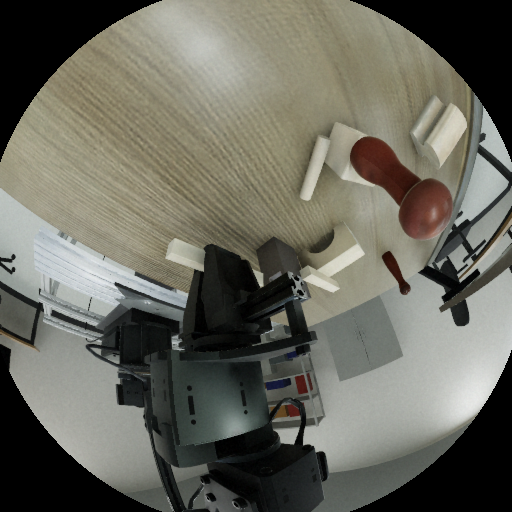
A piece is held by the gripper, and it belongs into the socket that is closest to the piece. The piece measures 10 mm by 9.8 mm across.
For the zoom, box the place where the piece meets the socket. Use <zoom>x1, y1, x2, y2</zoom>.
<zoom>220, 230, 320, 330</zoom>
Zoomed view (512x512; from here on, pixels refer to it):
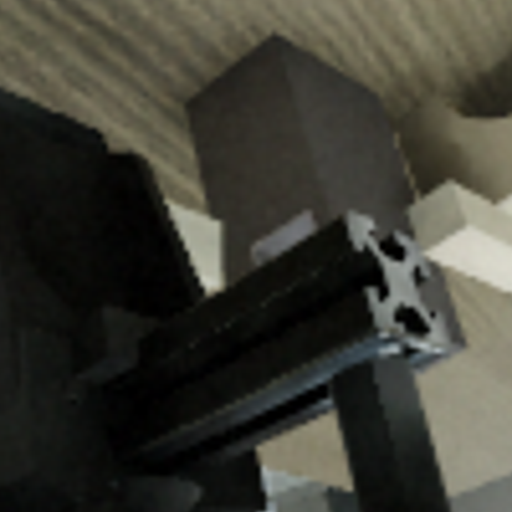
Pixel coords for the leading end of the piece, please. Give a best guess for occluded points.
(198, 259)
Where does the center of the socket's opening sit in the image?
(289, 262)
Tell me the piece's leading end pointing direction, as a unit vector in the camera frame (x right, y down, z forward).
[0.71, 0.33, 0.62]
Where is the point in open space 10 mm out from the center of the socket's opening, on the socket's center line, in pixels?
(246, 247)
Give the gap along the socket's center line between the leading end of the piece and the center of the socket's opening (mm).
15.7
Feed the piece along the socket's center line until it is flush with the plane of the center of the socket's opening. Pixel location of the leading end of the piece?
(268, 282)
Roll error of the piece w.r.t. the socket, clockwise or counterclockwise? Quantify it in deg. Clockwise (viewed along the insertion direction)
15° clockwise
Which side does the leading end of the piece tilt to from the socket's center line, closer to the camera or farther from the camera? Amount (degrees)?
Hard to tell from this view: somewhere between 4° closer and 24° farther. I'd look again from closer, or from another side.
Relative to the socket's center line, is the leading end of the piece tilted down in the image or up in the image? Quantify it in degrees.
Hard to tell from this view: somewhere between 3° up and 25° down. A closer look or another angle would help.
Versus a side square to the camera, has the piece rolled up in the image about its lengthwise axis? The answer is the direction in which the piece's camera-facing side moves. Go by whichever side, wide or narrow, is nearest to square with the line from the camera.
yes
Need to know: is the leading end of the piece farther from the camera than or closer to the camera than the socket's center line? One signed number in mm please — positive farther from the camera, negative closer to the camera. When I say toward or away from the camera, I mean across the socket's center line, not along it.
+2.9
